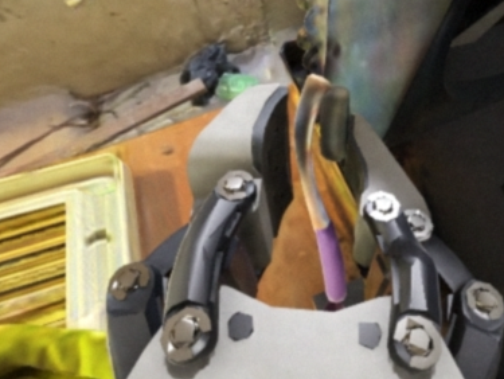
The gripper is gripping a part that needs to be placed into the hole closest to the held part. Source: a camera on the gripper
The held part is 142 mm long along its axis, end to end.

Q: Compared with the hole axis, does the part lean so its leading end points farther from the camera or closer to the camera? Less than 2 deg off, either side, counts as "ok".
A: ok
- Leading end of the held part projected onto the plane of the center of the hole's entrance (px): [337, 304]
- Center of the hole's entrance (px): [334, 311]
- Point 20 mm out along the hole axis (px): [332, 294]
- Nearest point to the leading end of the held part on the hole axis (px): [333, 300]
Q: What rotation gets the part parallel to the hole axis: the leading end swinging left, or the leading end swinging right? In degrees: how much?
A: 0 deg
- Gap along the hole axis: 13.4 mm
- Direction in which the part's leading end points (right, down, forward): [0.08, 0.79, 0.60]
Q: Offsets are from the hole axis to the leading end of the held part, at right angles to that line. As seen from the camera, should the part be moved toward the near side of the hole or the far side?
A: near
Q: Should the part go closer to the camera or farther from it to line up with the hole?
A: Closer
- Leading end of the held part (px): [336, 293]
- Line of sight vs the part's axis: 31 deg
